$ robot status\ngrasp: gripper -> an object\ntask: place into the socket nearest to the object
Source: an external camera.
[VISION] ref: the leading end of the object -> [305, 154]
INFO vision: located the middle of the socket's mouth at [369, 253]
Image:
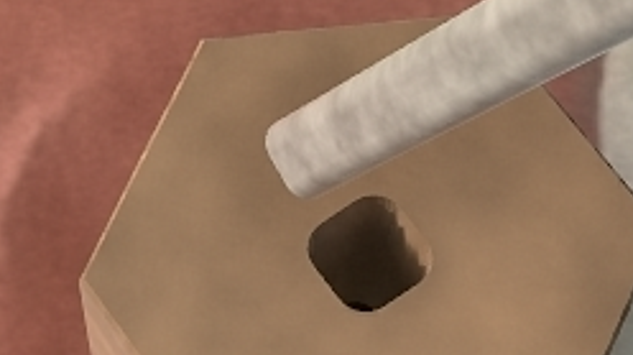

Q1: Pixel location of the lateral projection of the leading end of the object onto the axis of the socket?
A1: [387, 162]
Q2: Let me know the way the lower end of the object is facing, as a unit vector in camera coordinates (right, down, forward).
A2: [-0.34, 0.19, 0.92]
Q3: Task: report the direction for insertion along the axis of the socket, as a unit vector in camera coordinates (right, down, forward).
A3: [0.09, 0.31, 0.95]
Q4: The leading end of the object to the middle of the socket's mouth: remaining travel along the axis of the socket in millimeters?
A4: 21 mm
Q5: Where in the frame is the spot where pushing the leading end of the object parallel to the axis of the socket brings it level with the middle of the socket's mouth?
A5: [296, 245]
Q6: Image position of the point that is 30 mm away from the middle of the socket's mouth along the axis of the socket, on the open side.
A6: [395, 120]
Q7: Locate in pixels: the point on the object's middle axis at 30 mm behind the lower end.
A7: [508, 43]
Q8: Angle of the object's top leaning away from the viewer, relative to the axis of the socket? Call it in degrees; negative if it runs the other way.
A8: -2
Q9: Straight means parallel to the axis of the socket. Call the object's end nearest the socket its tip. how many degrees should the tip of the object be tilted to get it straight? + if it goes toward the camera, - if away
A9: +2°
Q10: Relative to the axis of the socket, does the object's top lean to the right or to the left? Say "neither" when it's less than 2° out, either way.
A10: Right
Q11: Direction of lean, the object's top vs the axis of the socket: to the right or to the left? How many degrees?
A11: Right, 25°
